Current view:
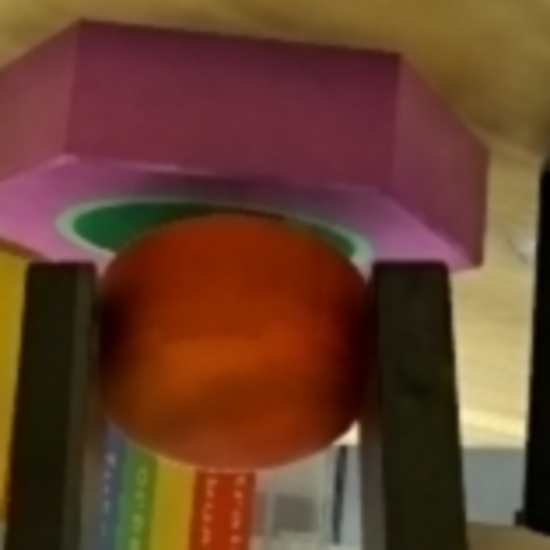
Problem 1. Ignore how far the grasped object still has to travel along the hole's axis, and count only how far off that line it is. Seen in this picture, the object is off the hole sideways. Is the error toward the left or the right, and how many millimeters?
Toward the right, 3 mm

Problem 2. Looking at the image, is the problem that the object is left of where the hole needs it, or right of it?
It's right of it.

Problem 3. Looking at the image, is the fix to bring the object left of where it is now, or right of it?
The fix is to bring it left.

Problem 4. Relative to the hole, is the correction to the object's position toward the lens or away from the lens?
Away from the lens

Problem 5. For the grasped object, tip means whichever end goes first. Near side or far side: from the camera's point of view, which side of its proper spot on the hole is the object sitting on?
Near side

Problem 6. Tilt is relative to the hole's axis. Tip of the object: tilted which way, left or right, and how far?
2° to the left

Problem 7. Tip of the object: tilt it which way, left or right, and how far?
2° to the right

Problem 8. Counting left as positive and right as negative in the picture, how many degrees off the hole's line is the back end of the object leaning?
-2°

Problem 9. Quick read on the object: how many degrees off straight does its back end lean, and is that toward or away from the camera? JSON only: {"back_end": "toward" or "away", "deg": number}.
{"back_end": "toward", "deg": 28}

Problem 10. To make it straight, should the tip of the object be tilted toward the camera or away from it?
The tip should be tilted 28° toward the camera.

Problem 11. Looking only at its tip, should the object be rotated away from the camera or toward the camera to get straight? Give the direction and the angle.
Toward the camera, 28°
